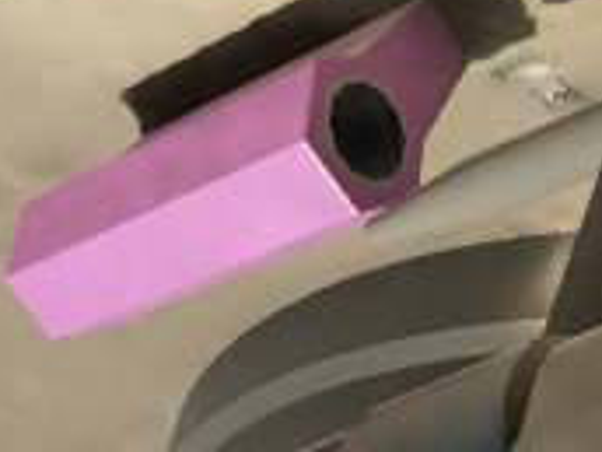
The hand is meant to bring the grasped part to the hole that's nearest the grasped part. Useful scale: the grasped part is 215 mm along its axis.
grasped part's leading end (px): [373, 231]
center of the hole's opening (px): [367, 130]
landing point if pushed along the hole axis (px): [367, 234]
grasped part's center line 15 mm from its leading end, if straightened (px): [487, 186]
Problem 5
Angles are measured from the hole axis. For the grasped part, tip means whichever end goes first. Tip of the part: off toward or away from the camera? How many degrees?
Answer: Away, 2°
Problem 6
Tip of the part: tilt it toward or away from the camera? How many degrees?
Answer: Toward, 2°
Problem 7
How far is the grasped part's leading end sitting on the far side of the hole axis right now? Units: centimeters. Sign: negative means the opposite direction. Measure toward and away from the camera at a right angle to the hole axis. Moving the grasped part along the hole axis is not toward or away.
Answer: -0.54
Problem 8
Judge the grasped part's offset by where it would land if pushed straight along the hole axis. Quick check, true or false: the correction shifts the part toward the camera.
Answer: False
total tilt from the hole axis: 2°
